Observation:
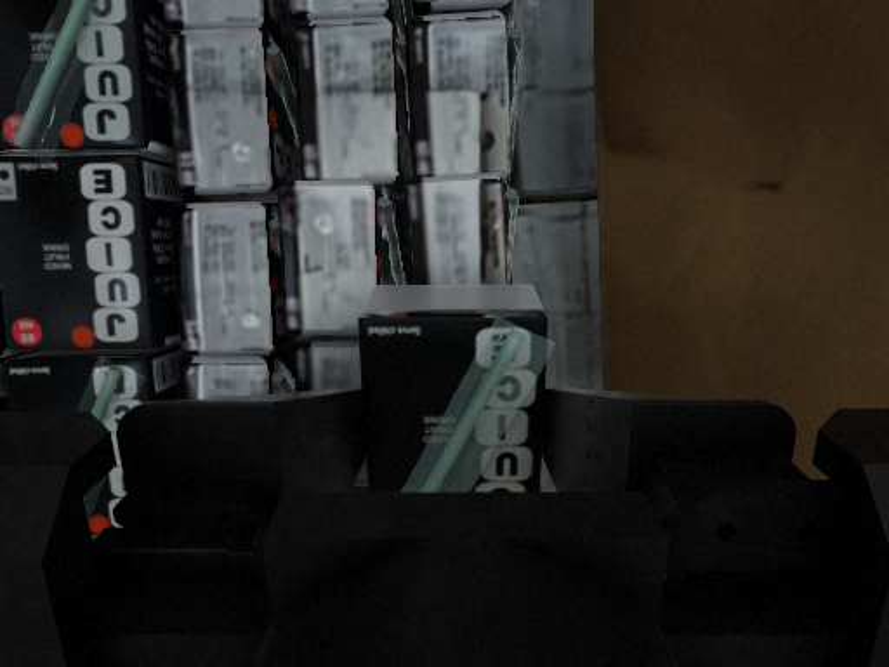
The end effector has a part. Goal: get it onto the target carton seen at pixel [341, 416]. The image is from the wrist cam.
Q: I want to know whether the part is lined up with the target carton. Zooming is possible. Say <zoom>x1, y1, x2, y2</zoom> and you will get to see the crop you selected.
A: <zoom>180, 100, 680, 600</zoom>
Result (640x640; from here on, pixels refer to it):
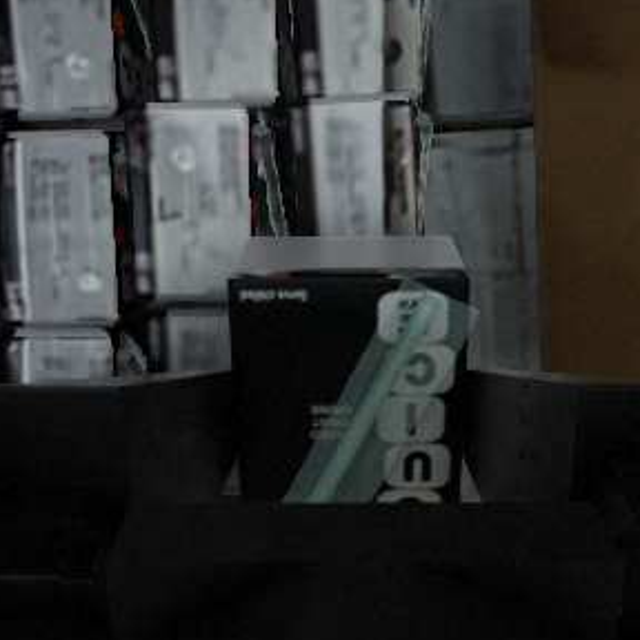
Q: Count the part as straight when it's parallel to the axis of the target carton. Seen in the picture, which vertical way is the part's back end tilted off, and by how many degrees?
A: Down, 11°
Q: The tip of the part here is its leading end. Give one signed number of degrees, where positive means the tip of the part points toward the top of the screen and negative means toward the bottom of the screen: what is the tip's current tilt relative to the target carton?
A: 11
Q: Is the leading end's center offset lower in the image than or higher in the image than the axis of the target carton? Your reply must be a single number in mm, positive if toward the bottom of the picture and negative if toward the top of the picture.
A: -15.4
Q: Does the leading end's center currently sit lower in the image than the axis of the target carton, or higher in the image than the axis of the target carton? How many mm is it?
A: Higher, 15.4 mm
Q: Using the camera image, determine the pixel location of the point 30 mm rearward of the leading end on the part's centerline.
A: (349, 413)
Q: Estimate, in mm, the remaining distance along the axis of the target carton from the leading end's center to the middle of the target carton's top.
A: 9.6 mm
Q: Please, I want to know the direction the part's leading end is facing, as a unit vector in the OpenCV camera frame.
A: [0.02, -0.33, 0.94]
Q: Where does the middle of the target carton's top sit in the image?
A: (206, 404)
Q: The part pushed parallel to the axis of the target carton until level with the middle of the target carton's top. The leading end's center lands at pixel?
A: (349, 347)
